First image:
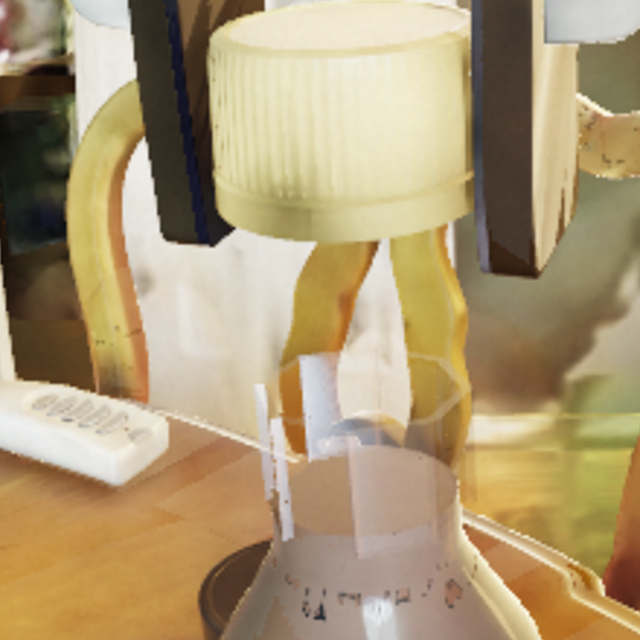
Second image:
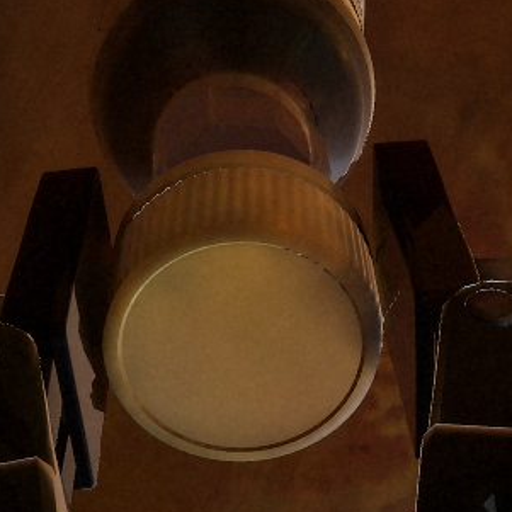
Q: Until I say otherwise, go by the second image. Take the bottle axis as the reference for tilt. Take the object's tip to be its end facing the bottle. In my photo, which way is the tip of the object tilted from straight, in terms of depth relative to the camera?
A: Toward the camera
